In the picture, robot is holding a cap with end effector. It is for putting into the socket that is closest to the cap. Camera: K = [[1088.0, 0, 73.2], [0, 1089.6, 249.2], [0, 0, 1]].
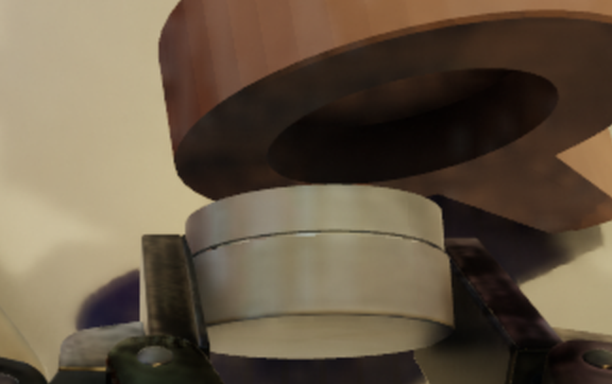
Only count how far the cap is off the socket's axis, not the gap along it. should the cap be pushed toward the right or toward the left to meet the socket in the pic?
toward the right

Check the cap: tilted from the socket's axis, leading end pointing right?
Yes

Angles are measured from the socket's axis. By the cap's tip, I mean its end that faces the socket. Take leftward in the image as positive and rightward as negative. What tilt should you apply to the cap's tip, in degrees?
8°

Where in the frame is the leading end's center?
(310, 222)

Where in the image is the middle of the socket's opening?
(408, 133)

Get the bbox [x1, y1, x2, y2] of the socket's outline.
[267, 68, 557, 184]

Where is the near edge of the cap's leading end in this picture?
(296, 186)

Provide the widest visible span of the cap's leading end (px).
256 px

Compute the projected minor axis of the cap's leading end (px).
68 px

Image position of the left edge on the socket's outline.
(268, 163)

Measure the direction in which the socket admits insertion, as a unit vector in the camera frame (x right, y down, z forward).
[-0.11, -0.95, 0.29]

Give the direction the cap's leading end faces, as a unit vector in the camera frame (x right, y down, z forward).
[0.01, -0.97, 0.25]

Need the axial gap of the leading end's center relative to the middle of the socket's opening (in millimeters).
11.6 mm

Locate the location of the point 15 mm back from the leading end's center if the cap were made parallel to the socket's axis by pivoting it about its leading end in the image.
(328, 318)

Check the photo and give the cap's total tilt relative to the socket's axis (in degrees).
8°
